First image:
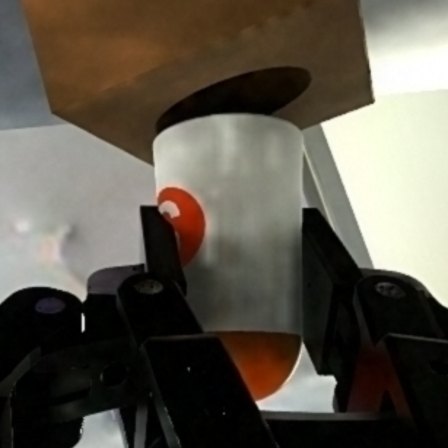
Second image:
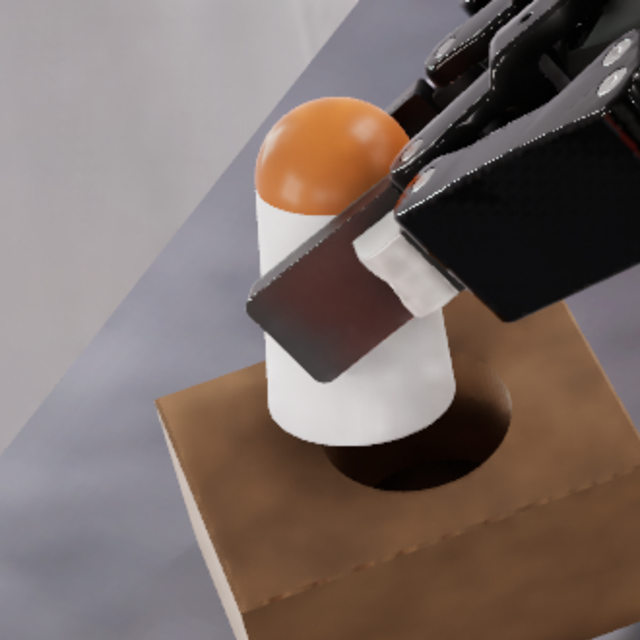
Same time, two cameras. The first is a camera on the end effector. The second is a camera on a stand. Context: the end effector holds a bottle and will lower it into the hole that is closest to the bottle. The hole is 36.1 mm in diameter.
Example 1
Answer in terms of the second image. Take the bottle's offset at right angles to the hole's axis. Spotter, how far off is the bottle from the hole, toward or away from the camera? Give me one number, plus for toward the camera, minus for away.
-3 mm

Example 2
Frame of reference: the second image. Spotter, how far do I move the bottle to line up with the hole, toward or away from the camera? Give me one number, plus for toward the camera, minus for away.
+3 mm

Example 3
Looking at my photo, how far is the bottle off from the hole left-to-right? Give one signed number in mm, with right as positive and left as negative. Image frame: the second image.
-9 mm

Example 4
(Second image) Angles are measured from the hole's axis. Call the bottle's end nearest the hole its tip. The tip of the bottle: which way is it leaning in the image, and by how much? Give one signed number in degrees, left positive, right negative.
6°

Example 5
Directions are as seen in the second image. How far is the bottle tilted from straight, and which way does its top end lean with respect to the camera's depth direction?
15 degrees, top end away from the camera
